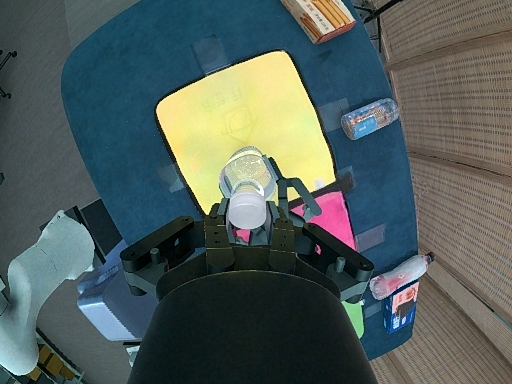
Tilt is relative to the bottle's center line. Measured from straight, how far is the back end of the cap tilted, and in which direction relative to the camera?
25.5°, away from the camera
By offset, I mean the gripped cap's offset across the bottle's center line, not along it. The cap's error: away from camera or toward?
Away from the camera.
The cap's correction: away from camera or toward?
Toward the camera.
